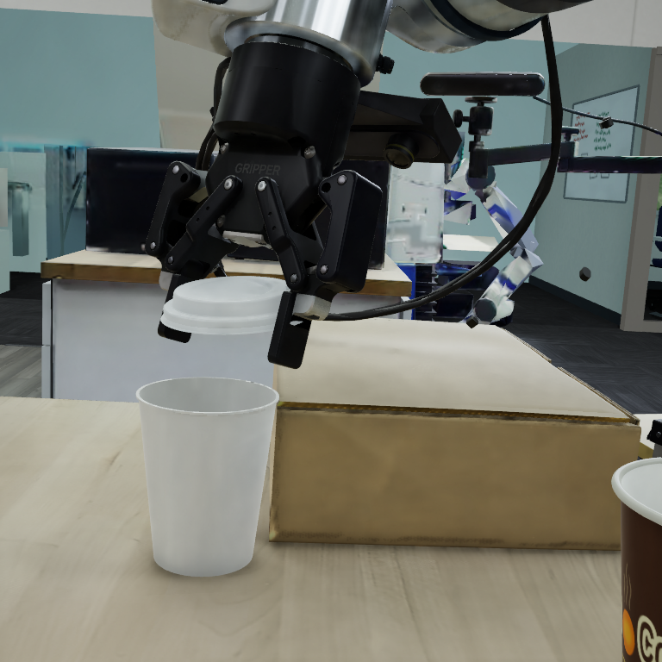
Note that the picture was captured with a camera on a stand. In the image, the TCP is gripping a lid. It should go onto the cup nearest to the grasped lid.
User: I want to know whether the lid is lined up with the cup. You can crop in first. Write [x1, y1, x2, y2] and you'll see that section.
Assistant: [60, 110, 400, 450]
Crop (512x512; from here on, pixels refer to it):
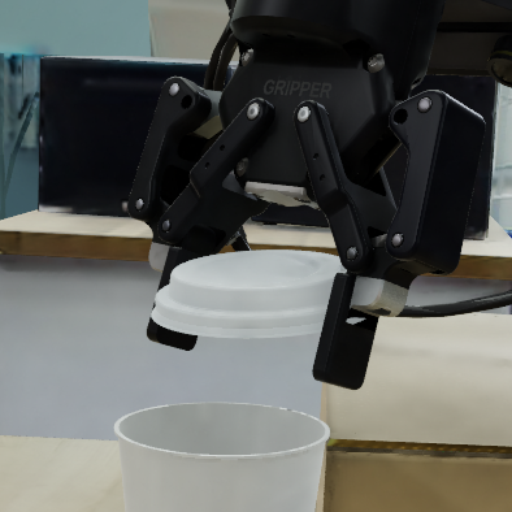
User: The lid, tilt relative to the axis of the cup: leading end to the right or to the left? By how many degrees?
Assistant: 4.4° right
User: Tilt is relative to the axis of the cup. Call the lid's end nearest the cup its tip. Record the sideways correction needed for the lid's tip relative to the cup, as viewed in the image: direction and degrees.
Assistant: Left, 4.4°
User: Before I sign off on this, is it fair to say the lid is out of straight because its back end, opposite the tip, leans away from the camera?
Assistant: No
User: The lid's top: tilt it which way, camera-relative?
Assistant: Away from the camera.
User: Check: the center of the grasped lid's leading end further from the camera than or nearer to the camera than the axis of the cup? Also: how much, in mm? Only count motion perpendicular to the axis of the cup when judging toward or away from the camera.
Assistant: 24.3 mm further
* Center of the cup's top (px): (223, 426)
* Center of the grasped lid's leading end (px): (264, 308)
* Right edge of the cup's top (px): (330, 429)
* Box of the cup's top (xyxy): [113, 402, 329, 456]
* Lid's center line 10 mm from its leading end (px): (263, 282)
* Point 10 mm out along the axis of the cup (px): (224, 399)
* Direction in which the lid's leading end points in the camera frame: [0.01, 0.96, 0.26]
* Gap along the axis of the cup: 39.4 mm
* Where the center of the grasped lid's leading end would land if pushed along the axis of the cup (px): (261, 411)
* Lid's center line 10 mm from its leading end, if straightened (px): (265, 282)
